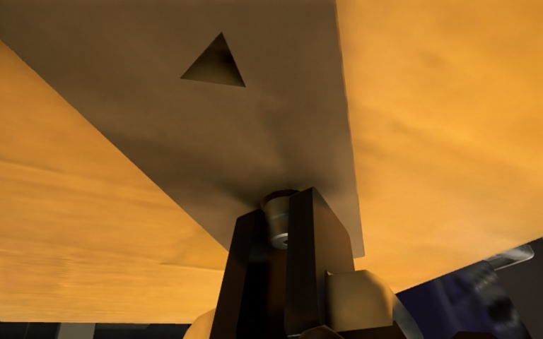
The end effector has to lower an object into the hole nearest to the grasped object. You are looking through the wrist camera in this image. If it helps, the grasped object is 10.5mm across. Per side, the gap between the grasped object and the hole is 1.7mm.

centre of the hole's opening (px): [284, 202]
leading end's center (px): [283, 205]
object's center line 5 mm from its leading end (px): [285, 221]
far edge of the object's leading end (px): [284, 214]
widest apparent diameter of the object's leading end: 38 px
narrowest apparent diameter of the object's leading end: 19 px
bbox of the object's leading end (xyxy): [264, 195, 302, 214]
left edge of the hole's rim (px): [260, 205]
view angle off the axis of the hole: 60°
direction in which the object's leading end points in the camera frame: [-0.09, -0.80, 0.59]
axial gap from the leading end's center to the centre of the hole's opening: 0.0039 m
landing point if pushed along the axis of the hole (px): [281, 193]
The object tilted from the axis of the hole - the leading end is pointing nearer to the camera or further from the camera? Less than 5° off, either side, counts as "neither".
neither
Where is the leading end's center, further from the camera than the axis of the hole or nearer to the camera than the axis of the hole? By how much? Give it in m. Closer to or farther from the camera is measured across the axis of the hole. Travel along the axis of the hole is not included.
0.0050 m nearer
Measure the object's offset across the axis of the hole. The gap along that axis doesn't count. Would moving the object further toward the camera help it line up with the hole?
No
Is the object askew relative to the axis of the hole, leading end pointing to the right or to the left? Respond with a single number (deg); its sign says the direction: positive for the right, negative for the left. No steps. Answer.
1
